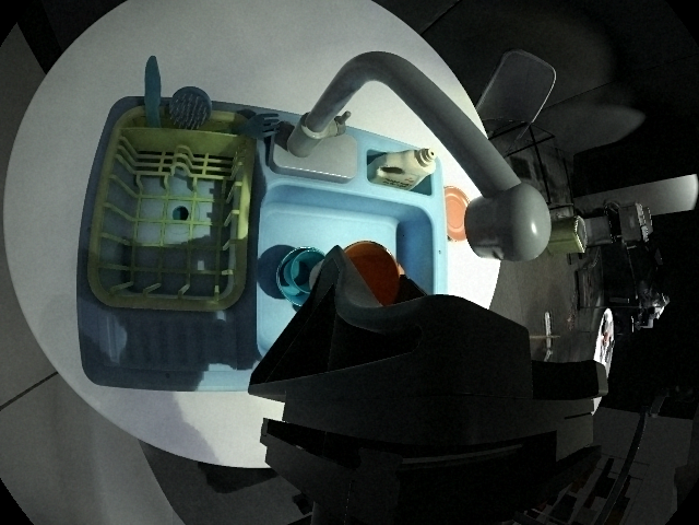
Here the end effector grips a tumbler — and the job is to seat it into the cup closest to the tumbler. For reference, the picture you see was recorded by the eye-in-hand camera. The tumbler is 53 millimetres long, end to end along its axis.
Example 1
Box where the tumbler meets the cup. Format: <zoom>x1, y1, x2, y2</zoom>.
<zoom>230, 180, 400, 350</zoom>
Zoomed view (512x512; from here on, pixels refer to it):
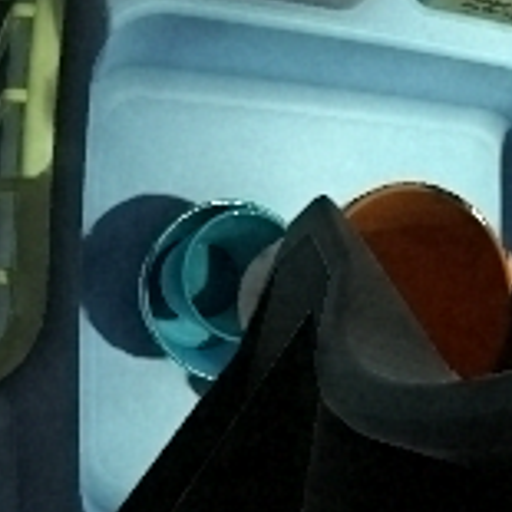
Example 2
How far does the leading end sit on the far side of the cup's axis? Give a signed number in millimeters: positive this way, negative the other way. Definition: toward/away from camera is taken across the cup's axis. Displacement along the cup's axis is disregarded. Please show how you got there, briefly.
Leading end at (299, 304), cup at (246, 275)
Gap along the axis ≈ 67.6 mm
Pushed straight in, it lands at (214, 304)
Its miss has a component of 34.3 px toward the camera
Scale that way ≈ 3.15 px/mm
Offset = 34.3 / 3.15 = 10.9 mm
Answer: -10.9
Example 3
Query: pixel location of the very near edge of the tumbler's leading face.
(236, 308)
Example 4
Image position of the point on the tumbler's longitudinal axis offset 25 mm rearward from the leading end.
(348, 302)
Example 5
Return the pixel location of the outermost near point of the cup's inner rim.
(186, 278)
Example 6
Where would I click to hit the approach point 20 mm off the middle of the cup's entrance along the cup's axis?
(269, 273)
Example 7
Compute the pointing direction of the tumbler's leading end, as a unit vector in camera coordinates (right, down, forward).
[-0.45, 0.07, 0.89]
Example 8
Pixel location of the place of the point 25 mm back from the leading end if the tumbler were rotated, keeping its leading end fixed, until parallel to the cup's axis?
(347, 304)
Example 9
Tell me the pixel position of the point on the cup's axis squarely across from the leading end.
(341, 265)
